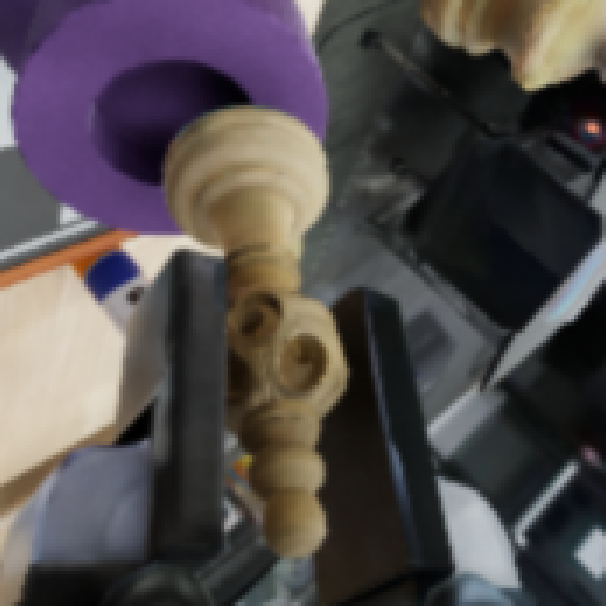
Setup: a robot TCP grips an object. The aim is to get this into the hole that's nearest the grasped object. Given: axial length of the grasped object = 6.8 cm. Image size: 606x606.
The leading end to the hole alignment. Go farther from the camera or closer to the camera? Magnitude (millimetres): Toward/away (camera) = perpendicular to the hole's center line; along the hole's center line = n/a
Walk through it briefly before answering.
Leading end at [244, 164], hole at [173, 127]
Gap along the axis ≈ 10.2 mm
Pushed straight in, it lands at [240, 130]
Its miss has a component of 7.6 px farther from the camera
Scale that way ≈ 4.09 px/mm
Offset = 7.6 / 4.09 = 1.9 mm
Final answer: Closer, 1.9 mm
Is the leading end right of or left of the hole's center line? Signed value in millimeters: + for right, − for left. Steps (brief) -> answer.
Leading end at [244, 164], hole at [173, 127]
Gap along the axis ≈ 10.2 mm
Pushed straight in, it lands at [240, 130]
Its miss has a component of 65.9 px right
Scale that way ≈ 5.21 px/mm
Offset = 65.9 / 5.21 = 12.6 mm
Final answer: +12.6
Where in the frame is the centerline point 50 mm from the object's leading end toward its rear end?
[273, 406]
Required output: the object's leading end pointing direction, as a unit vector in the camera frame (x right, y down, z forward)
[-0.11, -0.58, 0.81]
